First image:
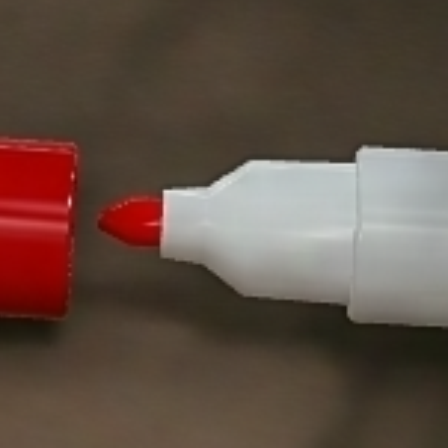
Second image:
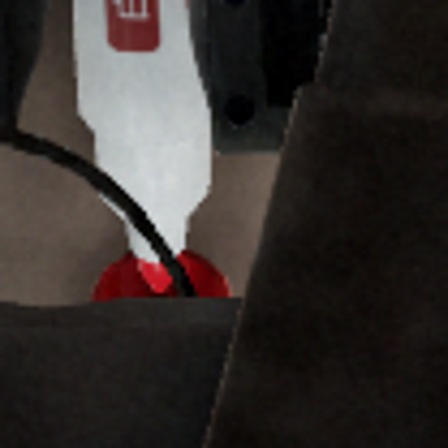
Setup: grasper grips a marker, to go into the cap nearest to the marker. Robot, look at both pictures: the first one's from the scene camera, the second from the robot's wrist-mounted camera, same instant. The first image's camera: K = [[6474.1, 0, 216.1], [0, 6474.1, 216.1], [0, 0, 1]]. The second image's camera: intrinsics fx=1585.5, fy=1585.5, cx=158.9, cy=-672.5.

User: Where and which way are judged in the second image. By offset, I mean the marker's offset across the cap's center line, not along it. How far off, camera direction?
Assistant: 1.6 mm too close to the camera.
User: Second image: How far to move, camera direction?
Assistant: 1.6 mm away from the camera.
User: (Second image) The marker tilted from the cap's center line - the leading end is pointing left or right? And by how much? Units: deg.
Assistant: 0°
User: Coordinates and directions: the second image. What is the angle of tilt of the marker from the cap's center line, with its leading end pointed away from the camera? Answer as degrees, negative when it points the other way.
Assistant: +1
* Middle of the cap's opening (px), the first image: (72, 231)
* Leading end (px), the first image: (99, 220)
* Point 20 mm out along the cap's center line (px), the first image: (283, 245)
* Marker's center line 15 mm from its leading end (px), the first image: (257, 228)
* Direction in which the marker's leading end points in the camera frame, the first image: [-1.00, -0.05, -0.01]
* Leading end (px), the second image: (159, 287)
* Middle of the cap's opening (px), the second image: (160, 295)
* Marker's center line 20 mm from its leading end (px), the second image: (152, 133)
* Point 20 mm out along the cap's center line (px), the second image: (152, 141)
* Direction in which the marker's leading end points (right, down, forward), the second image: [0.04, 0.98, 0.17]
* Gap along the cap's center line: 2.4 mm
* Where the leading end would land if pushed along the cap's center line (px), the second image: (160, 306)
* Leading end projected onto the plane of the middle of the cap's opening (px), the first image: (73, 218)
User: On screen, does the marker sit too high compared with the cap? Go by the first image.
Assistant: Yes
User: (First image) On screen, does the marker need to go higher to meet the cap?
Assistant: No
